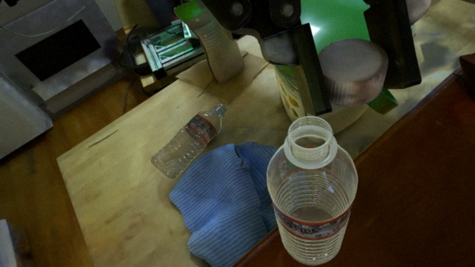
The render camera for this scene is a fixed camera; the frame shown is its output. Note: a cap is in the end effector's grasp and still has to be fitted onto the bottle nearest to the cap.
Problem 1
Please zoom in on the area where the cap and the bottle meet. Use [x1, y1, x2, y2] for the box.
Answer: [260, 30, 430, 200]
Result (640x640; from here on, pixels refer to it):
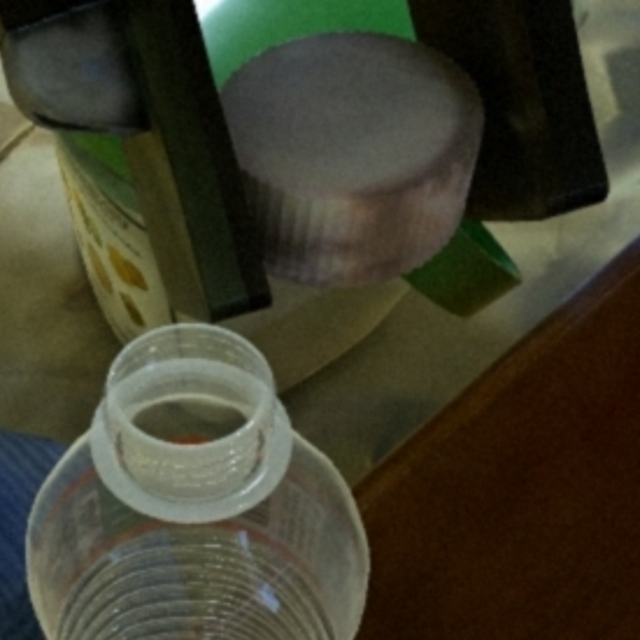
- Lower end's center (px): (330, 199)
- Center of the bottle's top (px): (188, 385)
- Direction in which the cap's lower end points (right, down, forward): [0.21, 0.57, 0.79]
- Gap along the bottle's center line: 34.0 mm
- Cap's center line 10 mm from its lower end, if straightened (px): (338, 138)
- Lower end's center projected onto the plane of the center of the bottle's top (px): (307, 361)
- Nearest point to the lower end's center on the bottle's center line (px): (187, 229)

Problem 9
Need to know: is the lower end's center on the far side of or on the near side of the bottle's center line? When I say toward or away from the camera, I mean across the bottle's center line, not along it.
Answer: Far side

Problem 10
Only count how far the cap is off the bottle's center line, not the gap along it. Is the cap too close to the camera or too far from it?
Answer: Too far

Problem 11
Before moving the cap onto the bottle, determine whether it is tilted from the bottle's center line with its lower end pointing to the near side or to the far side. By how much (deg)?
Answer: 0.7° to the far side

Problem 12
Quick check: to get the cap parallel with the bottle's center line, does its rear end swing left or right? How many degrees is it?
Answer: 0.3° left
